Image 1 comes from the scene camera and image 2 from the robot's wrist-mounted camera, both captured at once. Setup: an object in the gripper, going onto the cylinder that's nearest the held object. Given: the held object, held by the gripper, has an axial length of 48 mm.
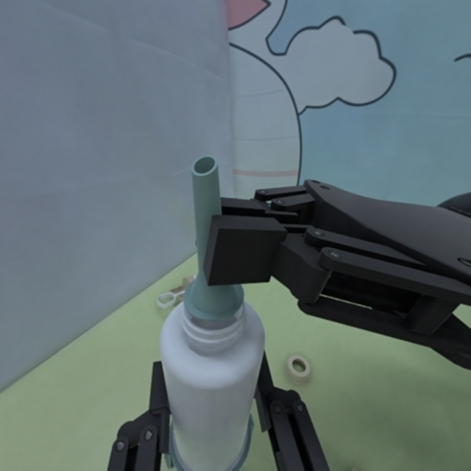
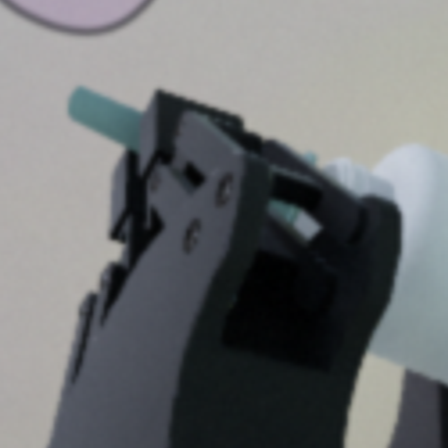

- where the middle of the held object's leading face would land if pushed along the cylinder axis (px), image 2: (313, 212)
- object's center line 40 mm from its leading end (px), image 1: (206, 189)
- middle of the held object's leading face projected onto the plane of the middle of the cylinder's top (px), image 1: (214, 304)
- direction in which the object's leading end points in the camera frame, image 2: [0.89, 0.44, 0.15]
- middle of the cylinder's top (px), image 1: (214, 304)
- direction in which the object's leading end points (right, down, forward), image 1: [0.00, 0.85, 0.53]
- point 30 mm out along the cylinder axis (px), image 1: (214, 235)

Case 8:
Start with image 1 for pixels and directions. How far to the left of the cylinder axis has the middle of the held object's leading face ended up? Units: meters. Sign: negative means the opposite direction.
0.0001
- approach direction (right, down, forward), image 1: [-0.05, 0.86, 0.50]
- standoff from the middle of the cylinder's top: 0.0047 m
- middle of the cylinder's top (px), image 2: (313, 212)

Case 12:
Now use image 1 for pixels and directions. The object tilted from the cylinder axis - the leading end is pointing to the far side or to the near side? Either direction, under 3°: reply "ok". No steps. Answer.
ok

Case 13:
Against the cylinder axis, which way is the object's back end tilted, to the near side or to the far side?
near side

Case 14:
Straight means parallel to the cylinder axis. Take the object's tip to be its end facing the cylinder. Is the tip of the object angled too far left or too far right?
Too far right

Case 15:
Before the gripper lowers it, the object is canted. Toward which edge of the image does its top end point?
Left
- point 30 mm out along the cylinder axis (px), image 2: (176, 152)
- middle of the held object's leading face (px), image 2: (292, 202)
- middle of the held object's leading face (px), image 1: (214, 295)

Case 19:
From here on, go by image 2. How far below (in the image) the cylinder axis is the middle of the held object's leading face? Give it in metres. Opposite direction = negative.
0.0000

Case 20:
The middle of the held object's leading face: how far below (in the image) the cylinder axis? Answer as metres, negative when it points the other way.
0.0000

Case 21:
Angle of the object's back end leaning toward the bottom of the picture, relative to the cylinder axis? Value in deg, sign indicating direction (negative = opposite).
-1
